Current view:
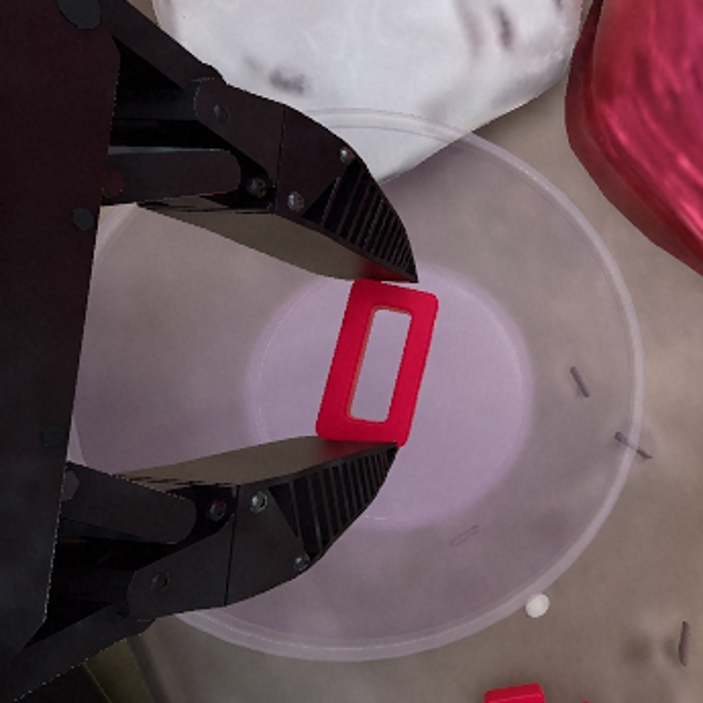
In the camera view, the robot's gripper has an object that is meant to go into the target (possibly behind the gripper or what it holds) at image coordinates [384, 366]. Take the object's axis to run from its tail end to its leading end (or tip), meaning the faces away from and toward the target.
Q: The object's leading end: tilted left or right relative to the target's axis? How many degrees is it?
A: Left, 3 degrees
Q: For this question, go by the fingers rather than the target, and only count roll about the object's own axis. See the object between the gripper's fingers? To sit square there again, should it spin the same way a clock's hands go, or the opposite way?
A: It should spin the opposite way to a clock's hands, by 7°.
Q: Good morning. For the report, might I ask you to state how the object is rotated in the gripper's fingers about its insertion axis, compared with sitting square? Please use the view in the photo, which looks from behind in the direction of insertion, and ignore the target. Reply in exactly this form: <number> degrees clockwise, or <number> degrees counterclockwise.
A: 7 degrees clockwise
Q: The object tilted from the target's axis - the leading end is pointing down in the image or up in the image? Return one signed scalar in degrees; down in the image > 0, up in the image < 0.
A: -3
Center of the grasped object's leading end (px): [382, 365]
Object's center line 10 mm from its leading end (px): [379, 363]
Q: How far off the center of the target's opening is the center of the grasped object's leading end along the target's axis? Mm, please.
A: Hard to tell from nearly end-on: about 0 to 20 mm. A side view would settle it.
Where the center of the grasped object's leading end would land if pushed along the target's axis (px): [383, 365]
